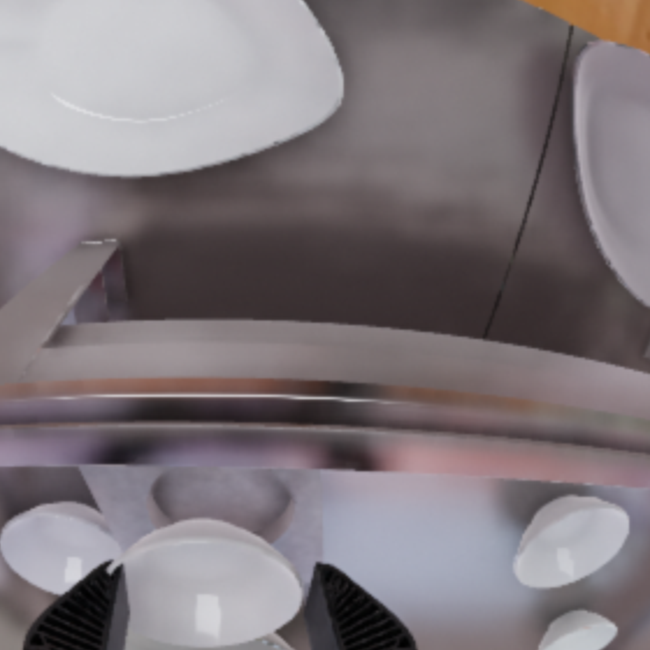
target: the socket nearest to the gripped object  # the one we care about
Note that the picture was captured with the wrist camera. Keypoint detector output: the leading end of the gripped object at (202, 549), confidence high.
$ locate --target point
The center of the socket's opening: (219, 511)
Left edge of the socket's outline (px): (146, 506)
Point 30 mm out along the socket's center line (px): (215, 575)
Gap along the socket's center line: 14.3 mm
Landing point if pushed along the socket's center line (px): (205, 520)
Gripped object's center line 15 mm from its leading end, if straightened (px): (199, 582)
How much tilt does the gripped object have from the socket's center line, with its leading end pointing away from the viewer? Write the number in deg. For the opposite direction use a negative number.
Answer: 0
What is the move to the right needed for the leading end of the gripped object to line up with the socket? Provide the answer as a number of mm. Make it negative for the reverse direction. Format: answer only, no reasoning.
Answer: 5.5
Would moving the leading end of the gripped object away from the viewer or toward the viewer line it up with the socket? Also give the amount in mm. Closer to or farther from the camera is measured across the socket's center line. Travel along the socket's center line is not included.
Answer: Toward, 5.8 mm
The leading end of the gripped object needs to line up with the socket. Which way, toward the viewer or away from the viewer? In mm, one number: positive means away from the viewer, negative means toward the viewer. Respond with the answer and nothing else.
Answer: -5.8
